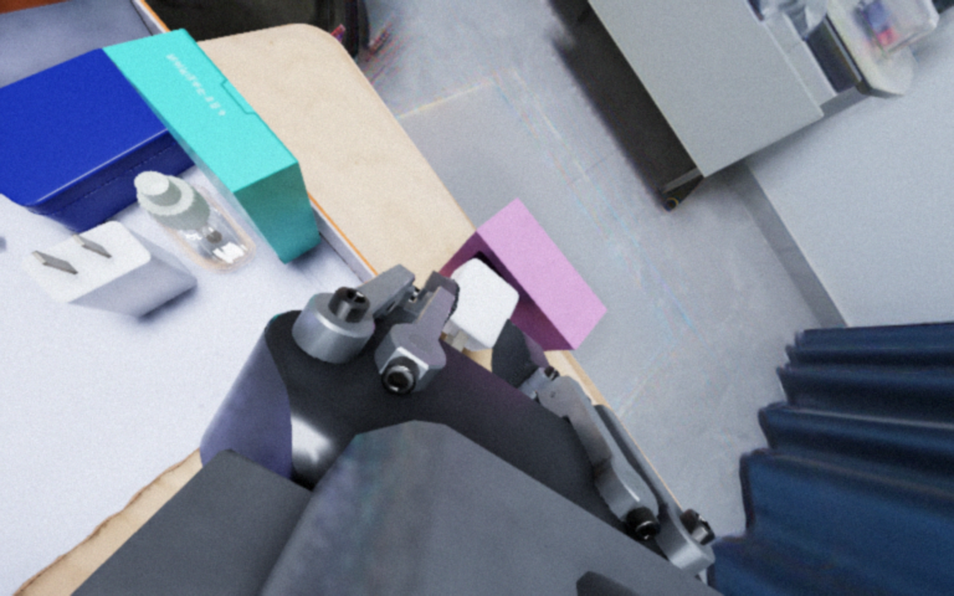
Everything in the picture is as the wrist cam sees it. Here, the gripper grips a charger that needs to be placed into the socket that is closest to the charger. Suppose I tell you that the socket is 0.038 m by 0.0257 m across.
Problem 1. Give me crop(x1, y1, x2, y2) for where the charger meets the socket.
crop(400, 200, 580, 380)
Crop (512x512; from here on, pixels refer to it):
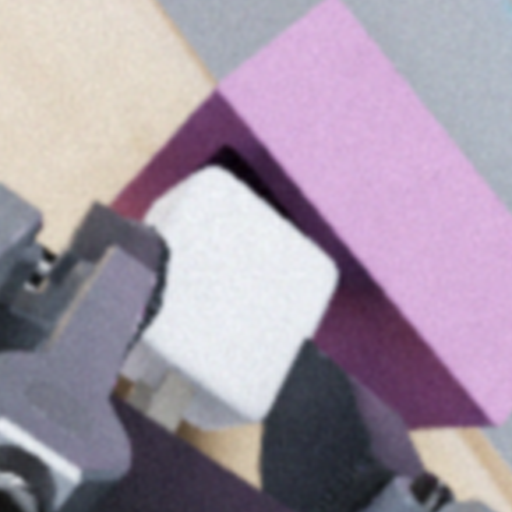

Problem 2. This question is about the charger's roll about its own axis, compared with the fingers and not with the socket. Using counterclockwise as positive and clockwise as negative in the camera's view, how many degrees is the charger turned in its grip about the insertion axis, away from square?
-7°

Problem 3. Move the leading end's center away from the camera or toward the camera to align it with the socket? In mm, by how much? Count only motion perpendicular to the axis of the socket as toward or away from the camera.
Away, 11 mm

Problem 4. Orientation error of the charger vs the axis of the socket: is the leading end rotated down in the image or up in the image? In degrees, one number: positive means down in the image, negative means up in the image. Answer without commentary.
-16

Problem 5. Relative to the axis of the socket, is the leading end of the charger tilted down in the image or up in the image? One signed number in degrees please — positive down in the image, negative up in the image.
-16

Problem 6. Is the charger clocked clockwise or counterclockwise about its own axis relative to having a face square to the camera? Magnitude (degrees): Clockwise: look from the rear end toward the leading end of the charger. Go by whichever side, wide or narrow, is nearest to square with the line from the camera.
Clockwise, 20 degrees

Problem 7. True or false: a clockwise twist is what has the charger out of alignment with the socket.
True

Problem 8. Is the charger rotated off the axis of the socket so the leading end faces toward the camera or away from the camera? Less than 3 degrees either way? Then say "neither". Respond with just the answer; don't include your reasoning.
Away

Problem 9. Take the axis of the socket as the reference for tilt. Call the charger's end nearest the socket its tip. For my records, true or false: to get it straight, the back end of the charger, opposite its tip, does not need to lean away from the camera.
False

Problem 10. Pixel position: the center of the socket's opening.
(262,228)

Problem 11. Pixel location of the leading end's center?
(253,226)

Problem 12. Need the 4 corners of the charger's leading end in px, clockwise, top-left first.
(167,194), (220,157), (343,261), (280,286)

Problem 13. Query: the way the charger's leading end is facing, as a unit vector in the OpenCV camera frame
[0.43, -0.77, 0.47]

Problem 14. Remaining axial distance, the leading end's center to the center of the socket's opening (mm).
7 mm

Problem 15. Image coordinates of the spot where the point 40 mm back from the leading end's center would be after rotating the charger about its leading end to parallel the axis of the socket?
(107,359)

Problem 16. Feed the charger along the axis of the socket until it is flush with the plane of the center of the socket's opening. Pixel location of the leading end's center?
(275,206)

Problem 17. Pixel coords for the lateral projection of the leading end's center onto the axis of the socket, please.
(241,248)

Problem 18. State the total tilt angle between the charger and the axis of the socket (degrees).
17 degrees
